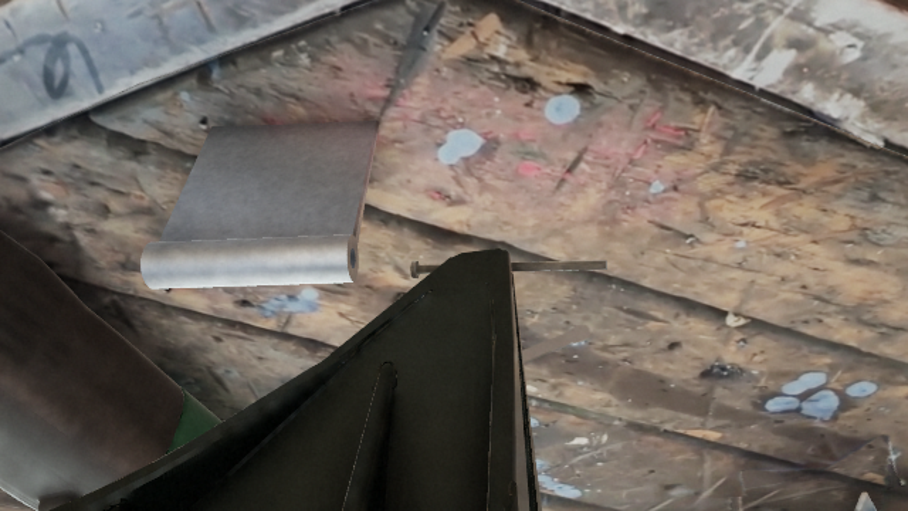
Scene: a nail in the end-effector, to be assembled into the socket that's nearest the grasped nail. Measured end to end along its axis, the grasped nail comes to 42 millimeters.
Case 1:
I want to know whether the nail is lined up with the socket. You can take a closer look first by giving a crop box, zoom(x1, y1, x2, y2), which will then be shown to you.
zoom(280, 80, 590, 390)
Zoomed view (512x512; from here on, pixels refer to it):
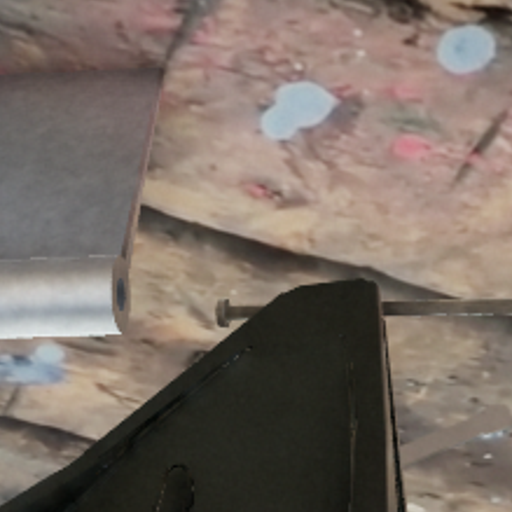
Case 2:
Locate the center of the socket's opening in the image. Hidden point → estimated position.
(121, 294)
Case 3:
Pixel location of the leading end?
(219, 313)
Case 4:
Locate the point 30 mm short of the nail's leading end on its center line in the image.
(446, 307)
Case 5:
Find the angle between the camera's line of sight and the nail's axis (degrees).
74°
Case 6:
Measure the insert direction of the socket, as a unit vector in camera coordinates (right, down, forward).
[-0.99, 0.04, 0.11]
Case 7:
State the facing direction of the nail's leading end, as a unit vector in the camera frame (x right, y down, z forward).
[-0.97, 0.03, 0.23]
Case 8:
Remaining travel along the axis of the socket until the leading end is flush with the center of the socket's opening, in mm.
14 mm
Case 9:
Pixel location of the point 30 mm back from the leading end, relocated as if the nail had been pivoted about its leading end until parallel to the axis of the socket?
(447, 305)
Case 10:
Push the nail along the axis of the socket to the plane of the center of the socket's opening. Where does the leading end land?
(116, 317)
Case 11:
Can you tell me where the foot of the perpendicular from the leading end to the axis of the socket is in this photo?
(222, 290)
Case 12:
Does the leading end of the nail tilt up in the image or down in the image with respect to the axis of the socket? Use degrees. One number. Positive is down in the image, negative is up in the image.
0
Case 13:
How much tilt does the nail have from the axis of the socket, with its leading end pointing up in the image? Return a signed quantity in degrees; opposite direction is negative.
0
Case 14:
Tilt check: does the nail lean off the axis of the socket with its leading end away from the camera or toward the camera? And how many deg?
away, 7°
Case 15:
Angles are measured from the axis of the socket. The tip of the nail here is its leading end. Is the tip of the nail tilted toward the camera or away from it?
away
